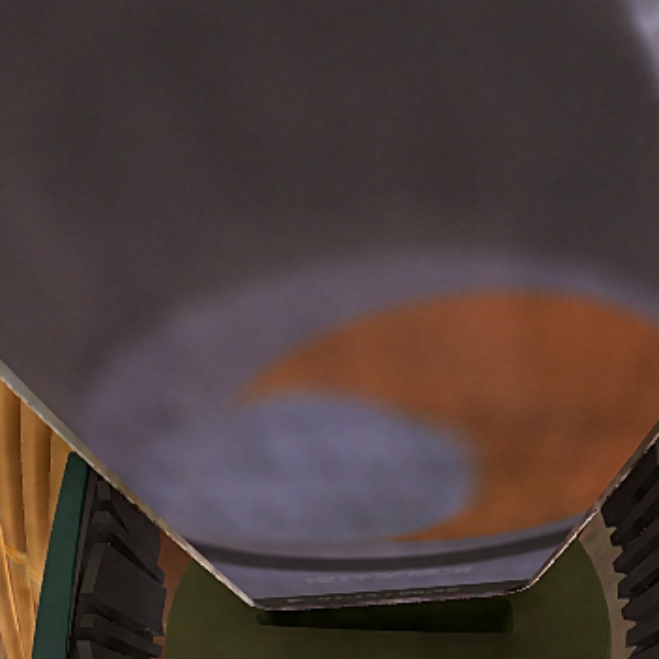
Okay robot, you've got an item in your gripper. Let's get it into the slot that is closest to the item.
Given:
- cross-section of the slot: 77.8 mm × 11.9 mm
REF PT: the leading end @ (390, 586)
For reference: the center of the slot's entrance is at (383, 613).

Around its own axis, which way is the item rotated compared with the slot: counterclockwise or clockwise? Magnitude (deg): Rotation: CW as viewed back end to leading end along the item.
Counterclockwise, 7°
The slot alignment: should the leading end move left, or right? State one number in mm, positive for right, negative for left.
-2.6
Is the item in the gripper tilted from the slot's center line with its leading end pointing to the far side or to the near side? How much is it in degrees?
Far side, 17°
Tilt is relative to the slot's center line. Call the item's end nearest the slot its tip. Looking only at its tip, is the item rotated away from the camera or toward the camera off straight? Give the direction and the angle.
Away from the camera, 17°
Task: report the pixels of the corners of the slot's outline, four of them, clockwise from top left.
(262, 591), (512, 598), (514, 633), (255, 625)
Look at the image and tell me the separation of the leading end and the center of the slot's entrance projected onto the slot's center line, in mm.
15.5 mm
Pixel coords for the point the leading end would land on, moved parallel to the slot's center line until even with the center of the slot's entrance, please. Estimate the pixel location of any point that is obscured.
(392, 612)
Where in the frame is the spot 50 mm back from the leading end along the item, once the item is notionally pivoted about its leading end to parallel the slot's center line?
(378, 459)
